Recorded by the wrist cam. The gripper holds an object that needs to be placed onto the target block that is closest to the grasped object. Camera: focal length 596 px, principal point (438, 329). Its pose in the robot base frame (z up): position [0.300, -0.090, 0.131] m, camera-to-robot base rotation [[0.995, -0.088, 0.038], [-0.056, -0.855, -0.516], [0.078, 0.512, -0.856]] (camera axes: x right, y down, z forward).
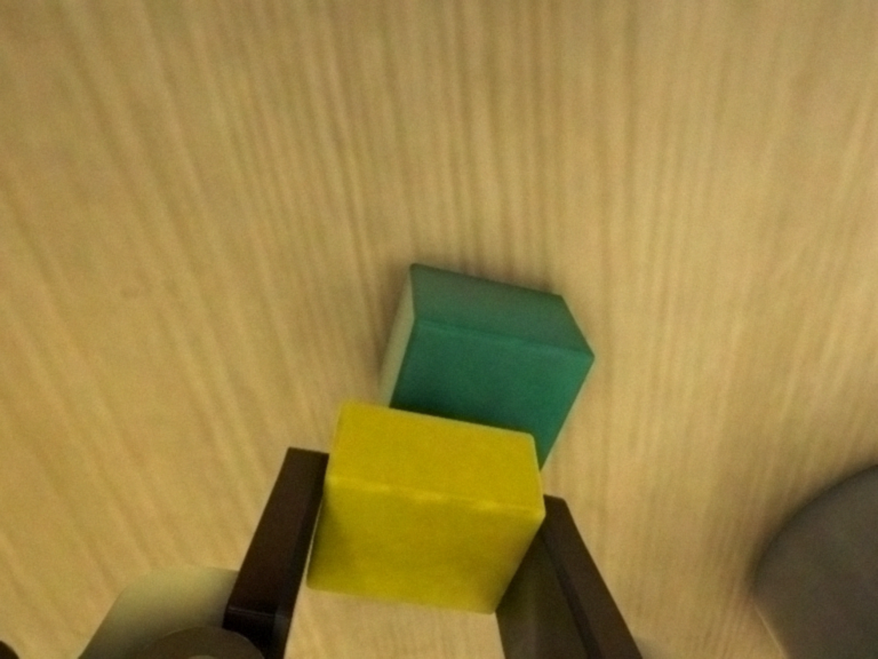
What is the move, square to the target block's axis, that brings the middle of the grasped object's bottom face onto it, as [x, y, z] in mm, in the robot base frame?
[12.3, 4.3, 0.0]
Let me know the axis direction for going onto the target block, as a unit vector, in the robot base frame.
[0.00, 0.00, -1.00]
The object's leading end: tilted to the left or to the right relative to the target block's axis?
right
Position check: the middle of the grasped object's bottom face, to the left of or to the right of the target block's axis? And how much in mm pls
12.5 mm left
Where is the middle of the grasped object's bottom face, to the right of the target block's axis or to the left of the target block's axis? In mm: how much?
12.5 mm left
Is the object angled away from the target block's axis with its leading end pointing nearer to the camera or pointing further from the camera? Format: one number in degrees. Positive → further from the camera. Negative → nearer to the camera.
-3.3
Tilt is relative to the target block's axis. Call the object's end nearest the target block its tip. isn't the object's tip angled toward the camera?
yes
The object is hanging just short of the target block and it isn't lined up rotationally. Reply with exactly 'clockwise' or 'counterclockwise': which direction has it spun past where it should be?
counterclockwise
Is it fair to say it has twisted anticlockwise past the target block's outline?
Yes
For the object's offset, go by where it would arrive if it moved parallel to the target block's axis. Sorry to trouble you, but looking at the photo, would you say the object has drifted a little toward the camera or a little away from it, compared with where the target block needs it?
away
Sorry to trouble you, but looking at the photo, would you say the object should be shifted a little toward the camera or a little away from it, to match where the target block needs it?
toward
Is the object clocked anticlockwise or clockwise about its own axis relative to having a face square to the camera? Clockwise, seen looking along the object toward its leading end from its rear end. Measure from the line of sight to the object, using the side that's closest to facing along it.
clockwise
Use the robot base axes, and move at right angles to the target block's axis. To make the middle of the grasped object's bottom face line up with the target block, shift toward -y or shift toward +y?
+y
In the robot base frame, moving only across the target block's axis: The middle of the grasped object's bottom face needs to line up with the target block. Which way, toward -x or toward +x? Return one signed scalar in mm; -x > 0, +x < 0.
-12.3
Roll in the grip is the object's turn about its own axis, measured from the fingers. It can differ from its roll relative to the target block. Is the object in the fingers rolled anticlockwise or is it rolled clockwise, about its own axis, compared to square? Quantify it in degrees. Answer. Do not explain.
1.5° anticlockwise
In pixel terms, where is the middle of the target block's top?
(482, 408)
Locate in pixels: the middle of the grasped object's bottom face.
(422, 471)
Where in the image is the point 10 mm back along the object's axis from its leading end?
(420, 518)
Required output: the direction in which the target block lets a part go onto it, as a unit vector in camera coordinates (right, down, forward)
[-0.08, -0.51, 0.86]
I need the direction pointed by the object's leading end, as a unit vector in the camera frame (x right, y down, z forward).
[0.01, -0.57, 0.82]
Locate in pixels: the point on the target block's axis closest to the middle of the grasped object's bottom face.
(491, 446)
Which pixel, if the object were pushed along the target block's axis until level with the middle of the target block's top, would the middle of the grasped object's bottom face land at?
(419, 432)
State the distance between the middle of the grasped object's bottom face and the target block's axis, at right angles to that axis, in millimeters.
13.0
